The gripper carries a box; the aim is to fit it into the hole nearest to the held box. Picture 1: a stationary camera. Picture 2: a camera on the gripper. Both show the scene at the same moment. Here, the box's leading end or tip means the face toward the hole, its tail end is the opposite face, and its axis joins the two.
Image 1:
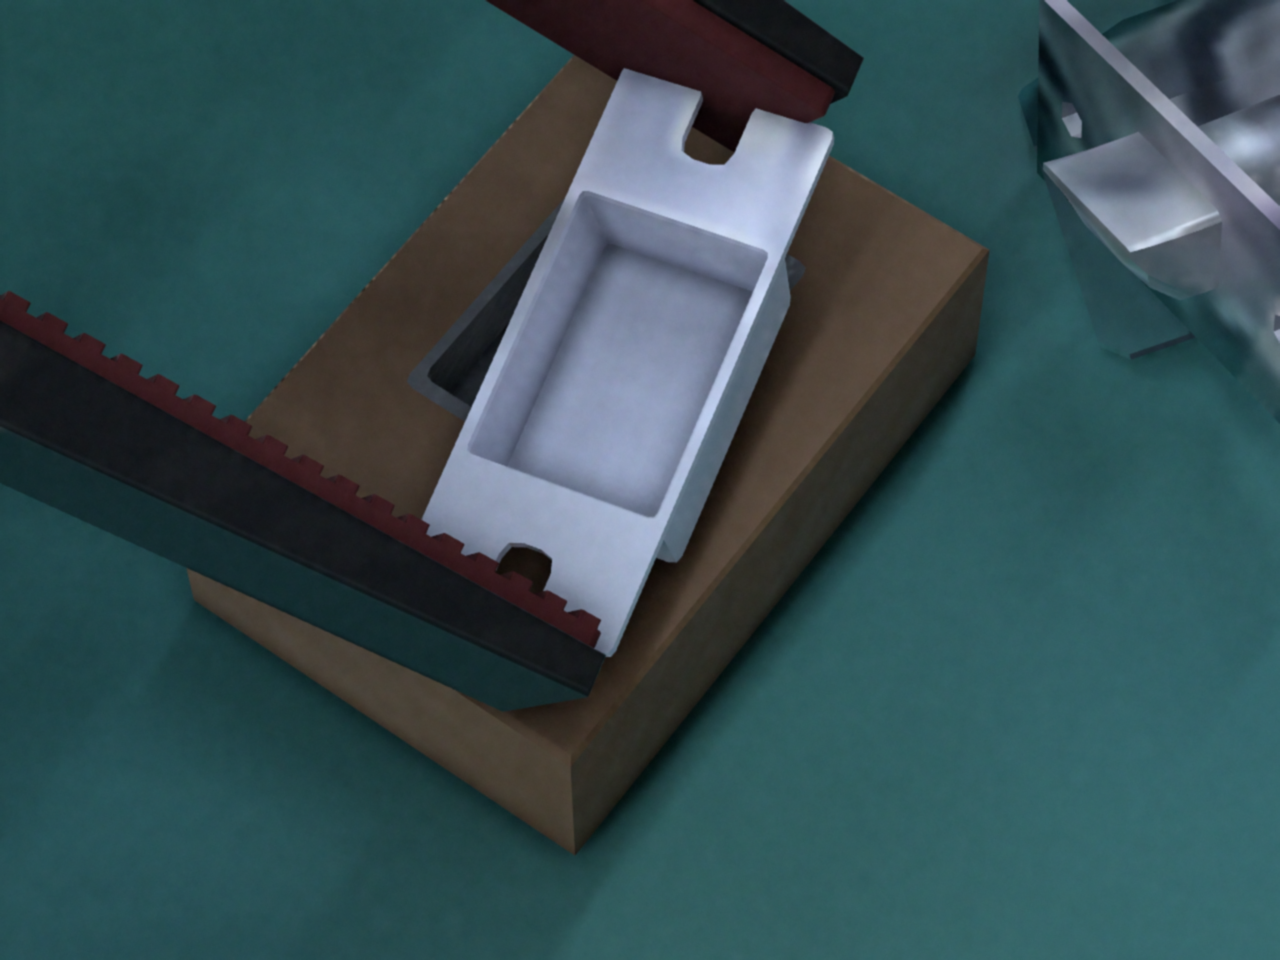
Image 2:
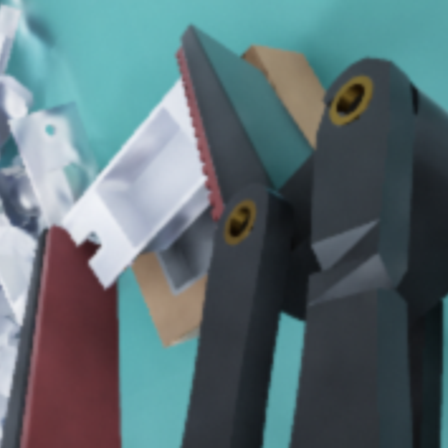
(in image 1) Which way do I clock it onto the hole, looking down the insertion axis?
Clockwise
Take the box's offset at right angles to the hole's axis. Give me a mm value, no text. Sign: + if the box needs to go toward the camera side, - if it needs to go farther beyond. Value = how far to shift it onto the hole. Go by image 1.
-13.0
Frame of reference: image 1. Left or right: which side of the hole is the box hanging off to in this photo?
right
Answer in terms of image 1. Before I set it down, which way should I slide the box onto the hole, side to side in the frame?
Left
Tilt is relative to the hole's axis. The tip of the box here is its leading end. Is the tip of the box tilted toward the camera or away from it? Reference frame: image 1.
away
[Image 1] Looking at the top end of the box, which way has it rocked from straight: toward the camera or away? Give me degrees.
Toward the camera, 11°
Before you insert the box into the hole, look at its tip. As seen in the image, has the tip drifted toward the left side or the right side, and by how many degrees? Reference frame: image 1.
The right side, 10 degrees
